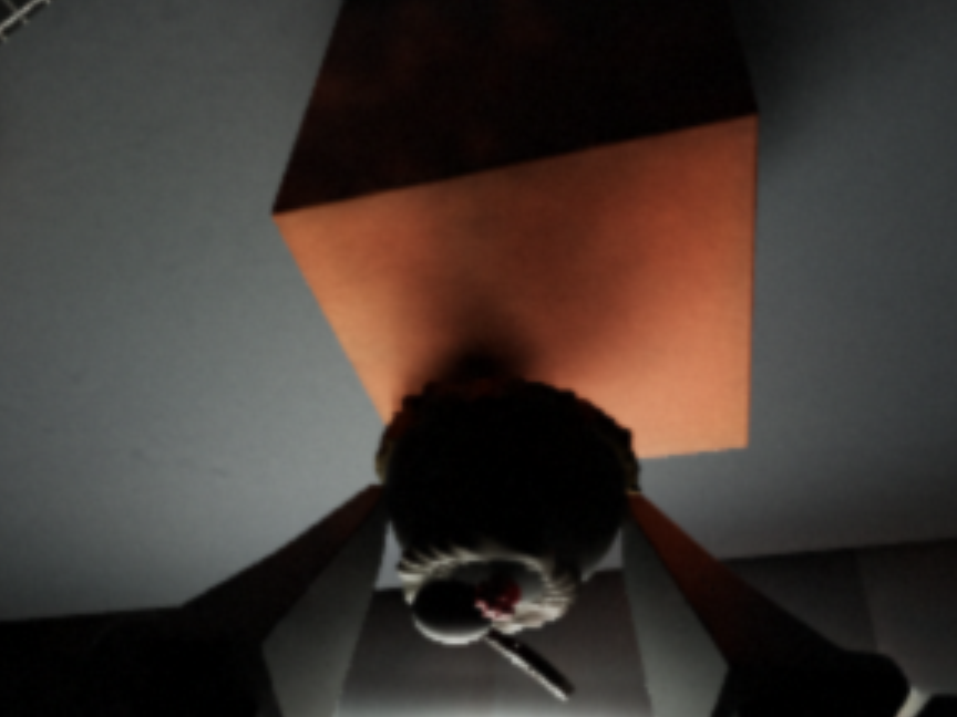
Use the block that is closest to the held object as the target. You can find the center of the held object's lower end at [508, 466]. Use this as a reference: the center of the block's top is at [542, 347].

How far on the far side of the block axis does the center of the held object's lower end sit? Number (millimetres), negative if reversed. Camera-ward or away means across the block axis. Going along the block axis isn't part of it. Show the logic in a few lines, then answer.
Leading end at [508, 466], block at [542, 347]
Gap along the axis ≈ 26.9 mm
Pushed straight on, it lands at [512, 387]
Its miss has a component of 41.0 px away from the camera
Scale that way ≈ 2.76 px/mm
Offset = 41.0 / 2.76 = 14.9 mm
Answer: 14.9
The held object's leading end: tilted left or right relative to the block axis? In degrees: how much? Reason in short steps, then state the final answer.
Leading end at [508, 466]
50 mm back along its center line: [495, 650]
If it were straight, that would be at [498, 651]
The difference has a component of 3.5 px left
At about 4.67 px/mm, that's 3.5 / 4.67 = 0.7 mm
Its tail end leans asin(0.7 / 50) = 1° that way, so its leading end points right
Answer: Right, 1°
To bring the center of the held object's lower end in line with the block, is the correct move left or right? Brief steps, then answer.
Leading end at [508, 466], block at [542, 347]
Gap along the axis ≈ 26.9 mm
Pushed straight on, it lands at [512, 387]
Its miss has a component of 28.1 px left
Scale that way ≈ 3.84 px/mm
Offset = 28.1 / 3.84 = 7.3 mm
Answer: Right
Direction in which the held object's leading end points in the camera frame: [0.08, -0.83, 0.56]
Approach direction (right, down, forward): [0.06, -0.83, 0.55]
